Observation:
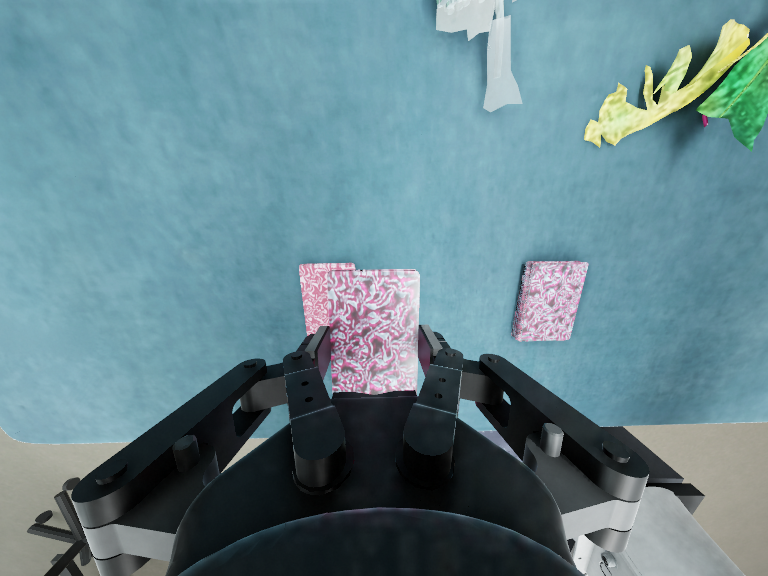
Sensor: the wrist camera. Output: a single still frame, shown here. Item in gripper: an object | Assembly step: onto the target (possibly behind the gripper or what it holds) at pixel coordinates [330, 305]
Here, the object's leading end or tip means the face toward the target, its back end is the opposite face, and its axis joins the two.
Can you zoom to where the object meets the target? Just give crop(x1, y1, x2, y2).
crop(250, 200, 510, 460)
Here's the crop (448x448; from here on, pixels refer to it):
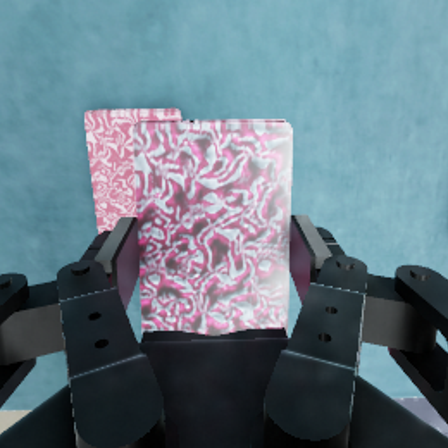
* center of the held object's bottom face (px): (213, 235)
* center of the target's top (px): (138, 182)
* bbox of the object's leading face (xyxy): [133, 118, 289, 342]
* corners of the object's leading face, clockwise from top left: (133, 120), (289, 118), (286, 337), (144, 342)
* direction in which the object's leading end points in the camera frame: [-0.04, -0.17, 0.99]
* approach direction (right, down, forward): [-0.03, -0.29, 0.96]
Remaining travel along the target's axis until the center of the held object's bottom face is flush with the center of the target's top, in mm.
Can't tell exactly at this size: probably 85 to 111 mm. A closer look would settle it.
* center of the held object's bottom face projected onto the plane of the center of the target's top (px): (215, 157)
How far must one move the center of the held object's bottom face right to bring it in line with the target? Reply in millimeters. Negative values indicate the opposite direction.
-41.9
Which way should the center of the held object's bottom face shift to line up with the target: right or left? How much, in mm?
left, 41.9 mm
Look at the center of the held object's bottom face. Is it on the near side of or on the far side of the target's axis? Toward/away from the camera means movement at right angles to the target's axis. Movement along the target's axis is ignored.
near side
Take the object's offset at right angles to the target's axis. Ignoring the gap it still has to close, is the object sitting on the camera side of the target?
Yes
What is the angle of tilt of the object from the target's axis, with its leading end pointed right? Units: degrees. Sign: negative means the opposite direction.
2
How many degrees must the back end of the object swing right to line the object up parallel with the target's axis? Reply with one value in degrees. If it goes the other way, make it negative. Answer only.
2
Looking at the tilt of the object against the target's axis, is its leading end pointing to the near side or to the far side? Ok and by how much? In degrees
far side, 7 deg
